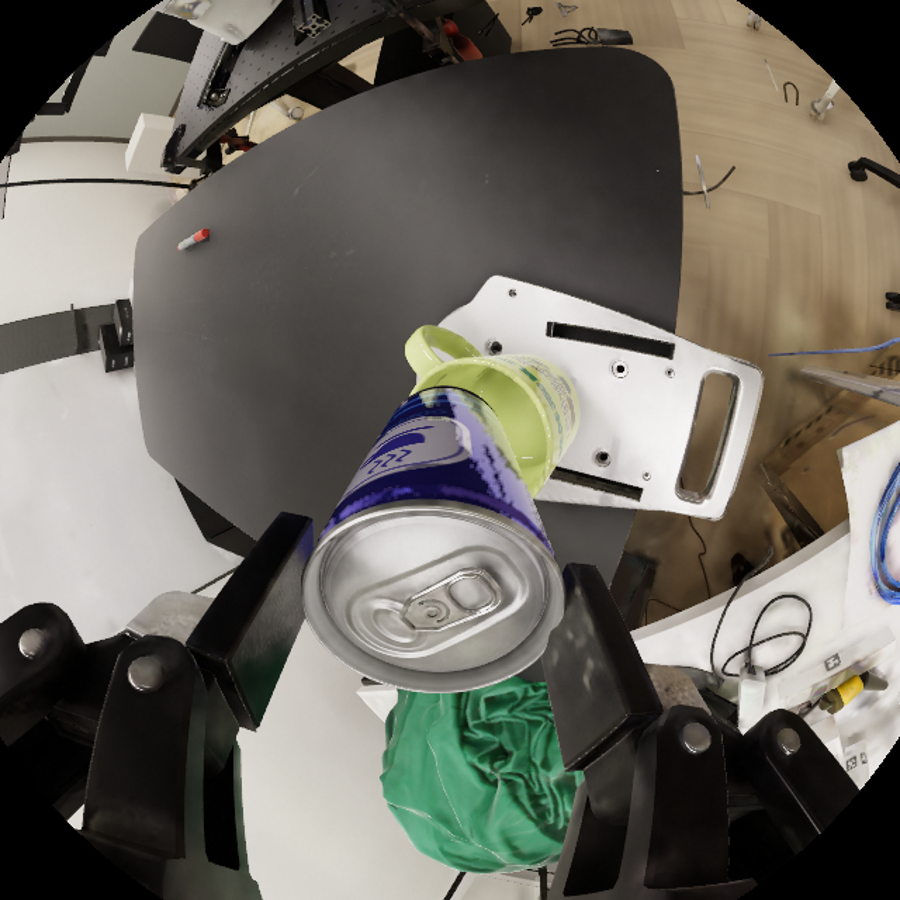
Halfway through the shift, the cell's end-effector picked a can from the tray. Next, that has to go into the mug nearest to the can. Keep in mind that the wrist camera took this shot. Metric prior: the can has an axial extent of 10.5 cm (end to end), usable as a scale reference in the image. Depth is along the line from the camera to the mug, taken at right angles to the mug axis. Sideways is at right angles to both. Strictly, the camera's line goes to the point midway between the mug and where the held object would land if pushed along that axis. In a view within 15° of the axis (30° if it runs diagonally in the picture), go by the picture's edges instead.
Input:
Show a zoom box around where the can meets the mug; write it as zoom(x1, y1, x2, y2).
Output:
zoom(100, 90, 640, 630)
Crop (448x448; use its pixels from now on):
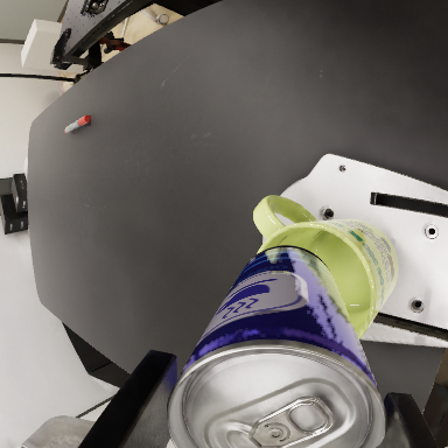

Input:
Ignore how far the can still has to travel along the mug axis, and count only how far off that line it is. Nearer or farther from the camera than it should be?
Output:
nearer

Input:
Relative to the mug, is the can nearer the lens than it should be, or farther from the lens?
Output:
Nearer

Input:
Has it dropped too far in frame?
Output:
No

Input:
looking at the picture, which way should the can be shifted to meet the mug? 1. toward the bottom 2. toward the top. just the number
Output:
1

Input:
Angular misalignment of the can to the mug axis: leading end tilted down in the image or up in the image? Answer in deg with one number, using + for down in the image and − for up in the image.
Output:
-17

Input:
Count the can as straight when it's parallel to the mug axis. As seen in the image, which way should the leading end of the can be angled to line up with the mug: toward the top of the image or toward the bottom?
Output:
bottom

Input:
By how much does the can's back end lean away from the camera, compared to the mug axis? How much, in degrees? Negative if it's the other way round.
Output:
-22

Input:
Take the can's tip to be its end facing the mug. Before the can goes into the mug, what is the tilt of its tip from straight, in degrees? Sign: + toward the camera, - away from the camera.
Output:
-22°

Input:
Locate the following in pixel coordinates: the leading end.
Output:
[286, 293]

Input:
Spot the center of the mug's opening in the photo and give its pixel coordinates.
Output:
[307, 292]

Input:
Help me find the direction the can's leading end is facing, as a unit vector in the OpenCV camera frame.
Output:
[0.01, -0.34, 0.94]

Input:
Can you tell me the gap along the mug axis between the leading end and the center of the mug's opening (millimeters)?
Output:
27 mm

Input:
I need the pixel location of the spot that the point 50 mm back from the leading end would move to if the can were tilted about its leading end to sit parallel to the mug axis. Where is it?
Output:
[225, 324]

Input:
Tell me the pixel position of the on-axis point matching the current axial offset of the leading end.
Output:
[285, 305]

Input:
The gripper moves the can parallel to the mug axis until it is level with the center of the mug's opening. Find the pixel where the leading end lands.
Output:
[308, 281]
